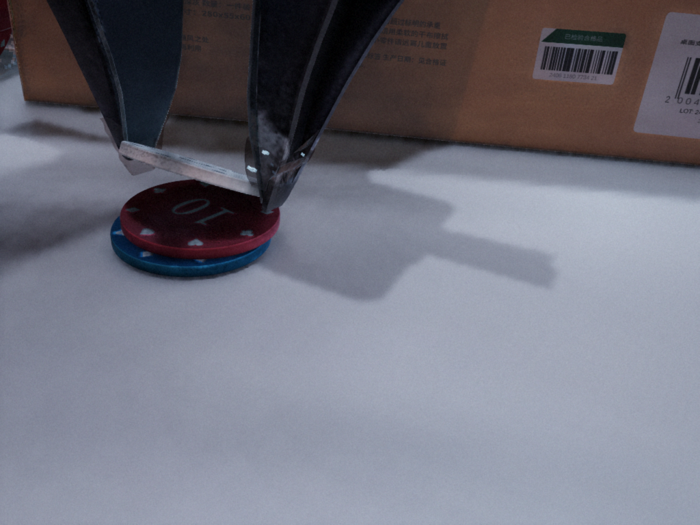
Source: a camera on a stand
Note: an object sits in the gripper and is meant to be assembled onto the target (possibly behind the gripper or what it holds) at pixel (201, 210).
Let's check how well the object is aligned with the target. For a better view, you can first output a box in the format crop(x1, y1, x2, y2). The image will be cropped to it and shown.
crop(80, 70, 350, 340)
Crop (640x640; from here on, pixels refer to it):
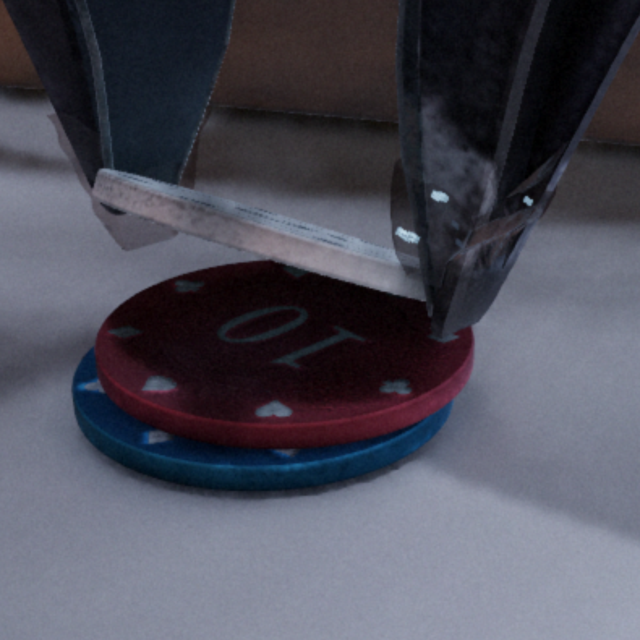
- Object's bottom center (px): (286, 253)
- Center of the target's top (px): (288, 332)
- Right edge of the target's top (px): (474, 327)
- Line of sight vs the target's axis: 64°
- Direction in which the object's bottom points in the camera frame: [-0.29, 0.95, 0.11]
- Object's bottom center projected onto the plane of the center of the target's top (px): (289, 330)

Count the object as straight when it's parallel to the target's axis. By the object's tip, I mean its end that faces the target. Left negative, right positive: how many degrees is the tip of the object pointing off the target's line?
-18°

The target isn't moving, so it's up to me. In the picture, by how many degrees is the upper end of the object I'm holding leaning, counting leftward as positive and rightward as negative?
-18°

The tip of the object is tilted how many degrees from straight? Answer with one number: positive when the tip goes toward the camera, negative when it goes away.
+20°

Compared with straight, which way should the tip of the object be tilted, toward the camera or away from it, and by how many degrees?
Away from the camera, 20°
